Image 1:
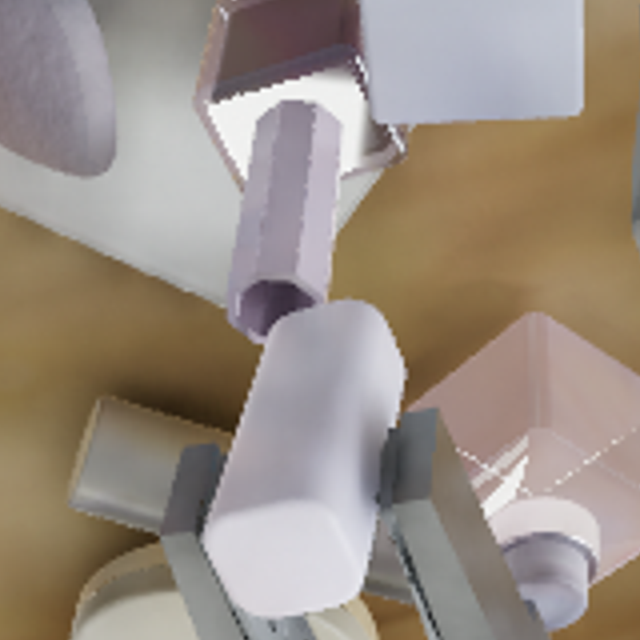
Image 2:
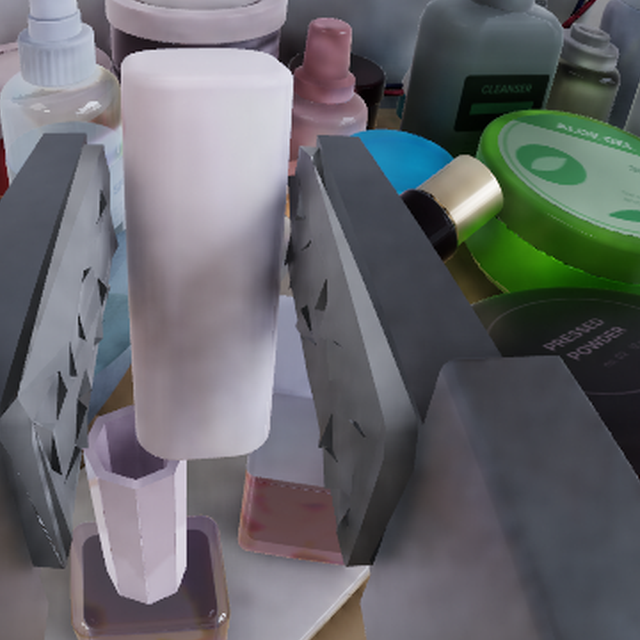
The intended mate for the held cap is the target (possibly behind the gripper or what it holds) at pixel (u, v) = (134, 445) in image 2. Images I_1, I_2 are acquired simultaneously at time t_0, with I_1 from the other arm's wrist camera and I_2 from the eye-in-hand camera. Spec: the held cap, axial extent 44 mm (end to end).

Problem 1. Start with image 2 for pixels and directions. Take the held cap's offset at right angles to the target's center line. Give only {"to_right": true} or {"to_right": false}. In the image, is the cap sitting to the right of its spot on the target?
{"to_right": true}
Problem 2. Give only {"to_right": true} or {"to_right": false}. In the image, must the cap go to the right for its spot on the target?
{"to_right": false}
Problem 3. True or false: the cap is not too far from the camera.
True
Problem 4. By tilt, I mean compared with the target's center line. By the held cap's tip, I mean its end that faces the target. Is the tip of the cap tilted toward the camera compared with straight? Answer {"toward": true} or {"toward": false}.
{"toward": true}
